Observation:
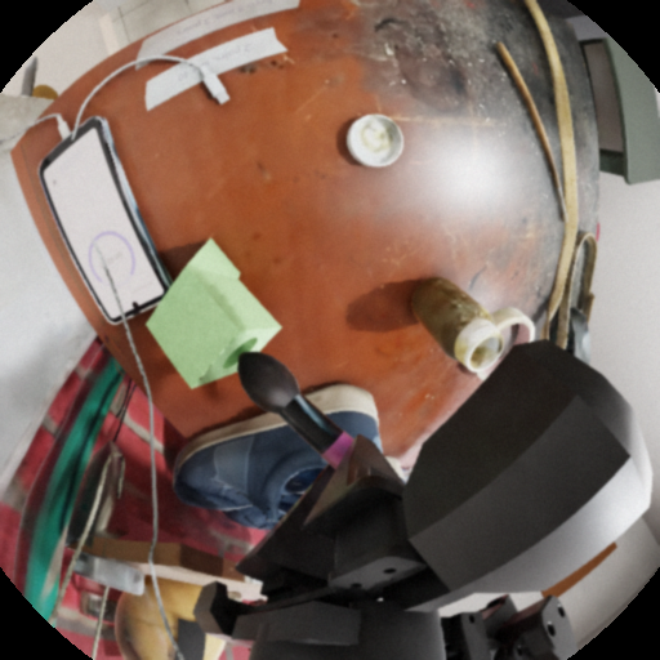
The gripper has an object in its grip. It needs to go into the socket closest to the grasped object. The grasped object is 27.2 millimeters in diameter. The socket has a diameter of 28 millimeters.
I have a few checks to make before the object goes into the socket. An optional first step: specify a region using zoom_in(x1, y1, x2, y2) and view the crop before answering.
zoom_in(200, 290, 390, 480)
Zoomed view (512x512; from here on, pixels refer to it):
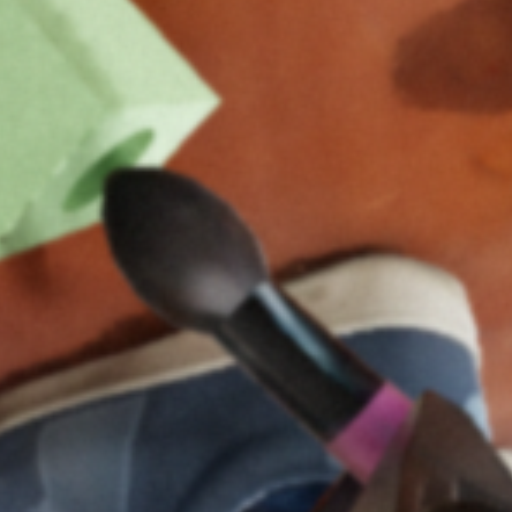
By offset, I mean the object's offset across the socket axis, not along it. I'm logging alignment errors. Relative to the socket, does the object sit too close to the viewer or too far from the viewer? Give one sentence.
It sits too close to the viewer.
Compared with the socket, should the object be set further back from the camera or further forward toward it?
Further back
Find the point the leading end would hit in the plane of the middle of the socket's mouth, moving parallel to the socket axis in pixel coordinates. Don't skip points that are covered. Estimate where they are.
(101, 162)
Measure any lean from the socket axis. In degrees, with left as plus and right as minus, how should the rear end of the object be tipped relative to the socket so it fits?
+2°
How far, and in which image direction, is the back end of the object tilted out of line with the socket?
2° to the right
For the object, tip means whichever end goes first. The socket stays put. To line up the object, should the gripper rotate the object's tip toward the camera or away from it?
Rotate the tip 8° toward the camera.
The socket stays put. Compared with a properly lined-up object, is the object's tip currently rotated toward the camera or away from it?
The tip is rotated 8° away from the camera.
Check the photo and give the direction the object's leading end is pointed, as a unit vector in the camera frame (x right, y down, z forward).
[-0.74, -0.64, 0.21]
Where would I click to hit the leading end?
(112, 176)
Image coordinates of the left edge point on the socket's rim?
(63, 212)
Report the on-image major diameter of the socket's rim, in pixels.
122
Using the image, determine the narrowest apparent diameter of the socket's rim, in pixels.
30
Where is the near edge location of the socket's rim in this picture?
(98, 159)
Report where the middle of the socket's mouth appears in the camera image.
(109, 171)
